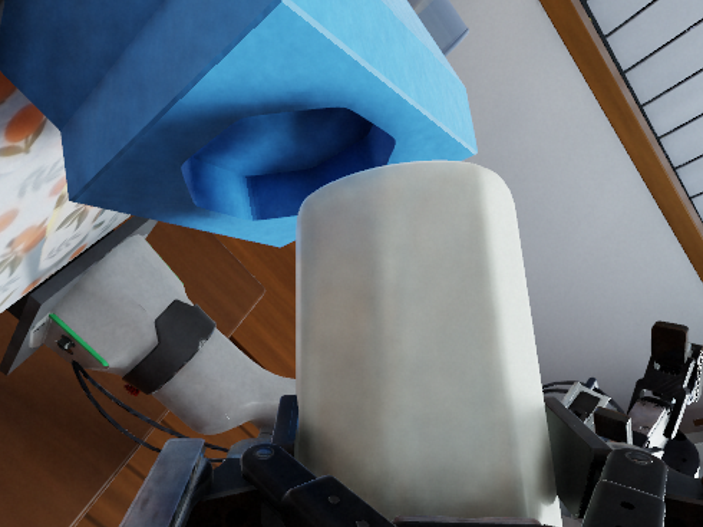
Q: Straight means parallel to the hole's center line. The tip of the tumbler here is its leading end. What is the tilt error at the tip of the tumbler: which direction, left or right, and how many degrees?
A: Right, 6°

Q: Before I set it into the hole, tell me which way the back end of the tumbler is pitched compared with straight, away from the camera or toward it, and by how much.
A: Away from the camera by 5°

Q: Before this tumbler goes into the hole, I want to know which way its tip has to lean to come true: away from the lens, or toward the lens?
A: Away from the lens

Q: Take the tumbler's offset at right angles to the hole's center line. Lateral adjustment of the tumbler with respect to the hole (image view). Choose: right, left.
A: Left
